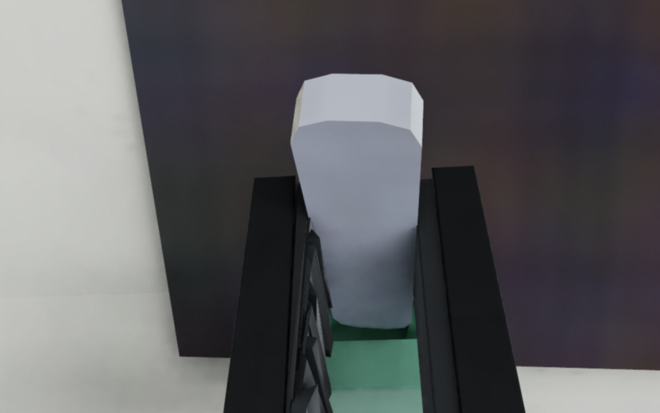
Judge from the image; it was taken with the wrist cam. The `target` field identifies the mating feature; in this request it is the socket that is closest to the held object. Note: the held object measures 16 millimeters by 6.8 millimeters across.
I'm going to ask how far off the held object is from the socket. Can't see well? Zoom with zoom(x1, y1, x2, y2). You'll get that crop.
zoom(220, 100, 520, 400)
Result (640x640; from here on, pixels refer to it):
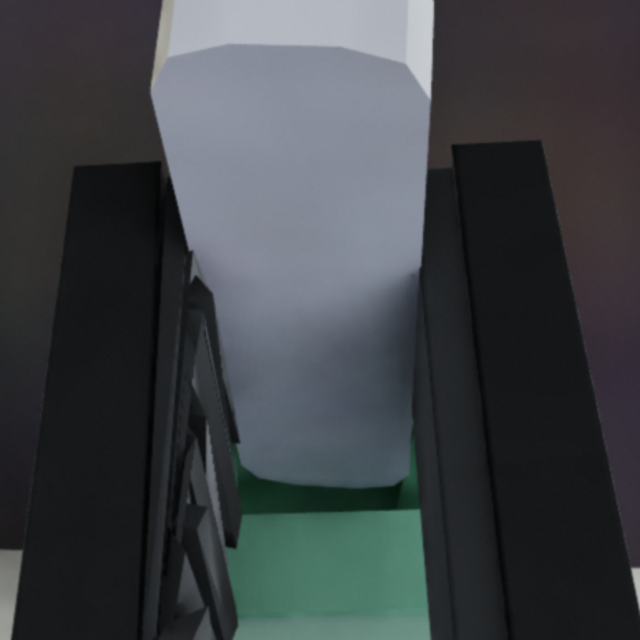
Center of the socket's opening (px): (329, 468)
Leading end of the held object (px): (328, 453)
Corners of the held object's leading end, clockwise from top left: (265, 417), (396, 424), (393, 490), (259, 482)
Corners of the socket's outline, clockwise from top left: (236, 428), (416, 423), (425, 509), (238, 514)
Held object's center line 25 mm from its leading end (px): (319, 354)
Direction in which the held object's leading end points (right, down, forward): [0.08, 0.47, 0.88]
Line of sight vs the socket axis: 23.6°
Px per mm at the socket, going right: 10.0
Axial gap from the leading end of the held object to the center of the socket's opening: 2.7 mm
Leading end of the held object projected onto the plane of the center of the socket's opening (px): (327, 464)

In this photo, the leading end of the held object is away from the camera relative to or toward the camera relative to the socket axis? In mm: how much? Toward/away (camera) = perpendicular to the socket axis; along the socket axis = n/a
0.4 mm away

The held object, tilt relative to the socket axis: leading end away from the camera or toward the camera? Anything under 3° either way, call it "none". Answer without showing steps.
Away

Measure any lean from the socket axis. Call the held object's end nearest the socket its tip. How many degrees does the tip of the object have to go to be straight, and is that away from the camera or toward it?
5.1°, toward the camera

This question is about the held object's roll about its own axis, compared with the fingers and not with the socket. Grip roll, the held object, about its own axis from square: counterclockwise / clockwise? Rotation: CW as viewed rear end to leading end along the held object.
Clockwise

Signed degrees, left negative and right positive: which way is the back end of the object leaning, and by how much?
-3.9°

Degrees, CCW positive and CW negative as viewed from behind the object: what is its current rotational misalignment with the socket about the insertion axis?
-7.0°

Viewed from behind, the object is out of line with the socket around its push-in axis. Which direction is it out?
Clockwise
